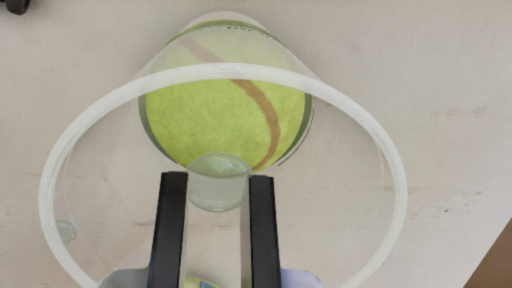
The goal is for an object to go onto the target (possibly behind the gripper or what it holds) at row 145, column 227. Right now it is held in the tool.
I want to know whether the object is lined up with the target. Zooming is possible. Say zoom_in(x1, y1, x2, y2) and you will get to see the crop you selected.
zoom_in(140, 70, 280, 210)
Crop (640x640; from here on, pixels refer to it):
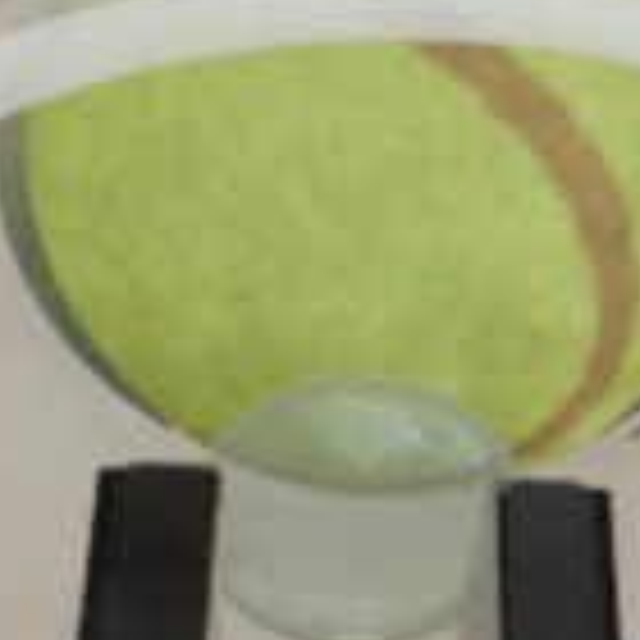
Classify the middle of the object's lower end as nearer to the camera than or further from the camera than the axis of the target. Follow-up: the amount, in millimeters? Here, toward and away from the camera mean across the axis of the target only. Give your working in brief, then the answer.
Leading end at (359, 488), target at (401, 347)
Gap along the axis ≈ 22.3 mm
Pushed straight on, it lands at (359, 296)
Its miss has a component of 51.9 px nearer to the camera
Scale that way ≈ 10.92 px/mm
Offset = 51.9 / 10.92 = 4.8 mm
Answer: 4.8 mm nearer
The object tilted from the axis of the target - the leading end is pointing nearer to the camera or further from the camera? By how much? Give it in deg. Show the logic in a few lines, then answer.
Leading end at (359, 488)
10 mm back along its center line: (359, 594)
If it were straight, that would be at (359, 595)
The difference has a component of 1.3 px nearer to the camera
At about 12.3 px/mm, that's 1.3 / 12.3 = 0.1 mm
Its back end leans asin(0.1 / 10) = 1° that way, so its leading end points further from the camera
Answer: 1 degree further
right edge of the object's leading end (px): (514, 484)
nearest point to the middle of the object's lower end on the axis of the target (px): (407, 542)
